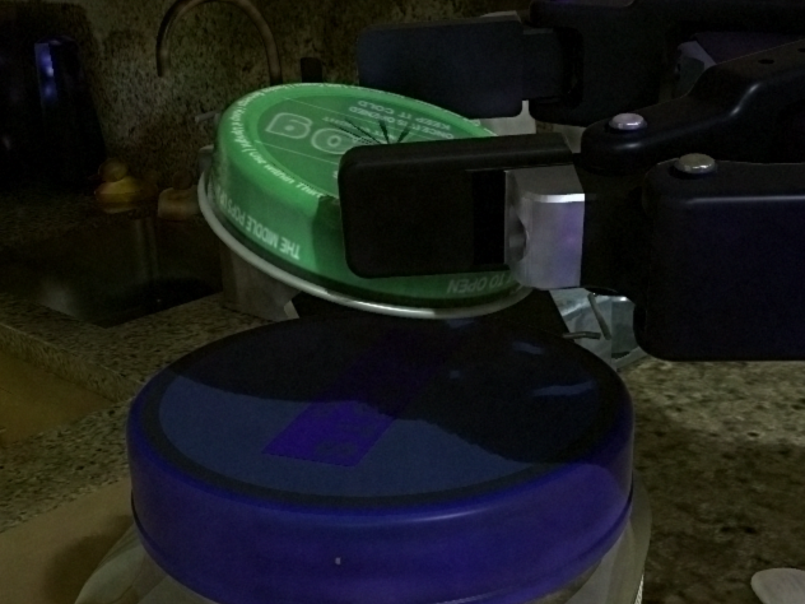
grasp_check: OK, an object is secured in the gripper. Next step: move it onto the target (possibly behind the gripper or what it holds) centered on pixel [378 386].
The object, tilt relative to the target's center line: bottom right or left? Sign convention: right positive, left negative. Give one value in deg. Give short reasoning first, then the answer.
Bottom at [373, 220]
10 mm back along its center line: [384, 178]
If it were straight, that would be at [372, 173]
The difference has a component of 12.4 px right
At about 4.8 px/mm, that's 12.4 / 4.8 = 2.6 mm
Its upper end leans asin(2.6 / 10) = 15° that way, so its bottom points left
Answer: -15
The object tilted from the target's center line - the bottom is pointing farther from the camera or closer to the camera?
Farther
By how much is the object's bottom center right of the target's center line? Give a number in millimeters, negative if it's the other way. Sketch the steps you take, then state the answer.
Bottom at [373, 220], target at [378, 386]
Gap along the axis ≈ 38.8 mm
Pushed straight on, it lands at [380, 387]
Its miss has a component of 1.8 px right
Scale that way ≈ 4.36 px/mm
Offset = 1.8 / 4.36 = 0.4 mm
Answer: 0.4
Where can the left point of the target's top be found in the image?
[132, 396]
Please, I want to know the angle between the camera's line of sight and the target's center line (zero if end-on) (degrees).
66°
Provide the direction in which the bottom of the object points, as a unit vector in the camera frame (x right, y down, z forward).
[-0.23, 0.79, 0.57]
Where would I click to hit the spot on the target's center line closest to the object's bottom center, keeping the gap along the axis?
[371, 220]
